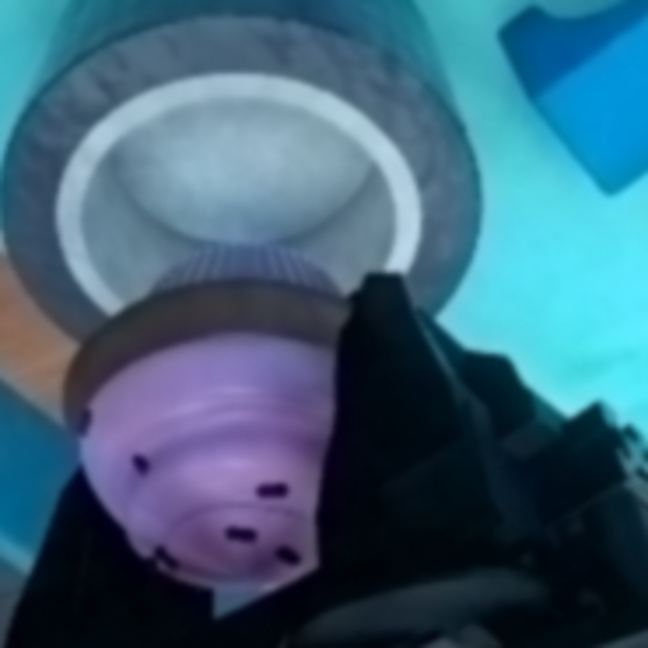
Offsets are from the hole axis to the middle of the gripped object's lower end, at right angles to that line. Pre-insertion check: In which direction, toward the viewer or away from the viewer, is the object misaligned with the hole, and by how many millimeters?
Away from the viewer, 3.9 mm

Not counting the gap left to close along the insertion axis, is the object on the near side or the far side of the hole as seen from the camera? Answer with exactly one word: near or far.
far

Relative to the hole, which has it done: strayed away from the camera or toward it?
away

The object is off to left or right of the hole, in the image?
Right
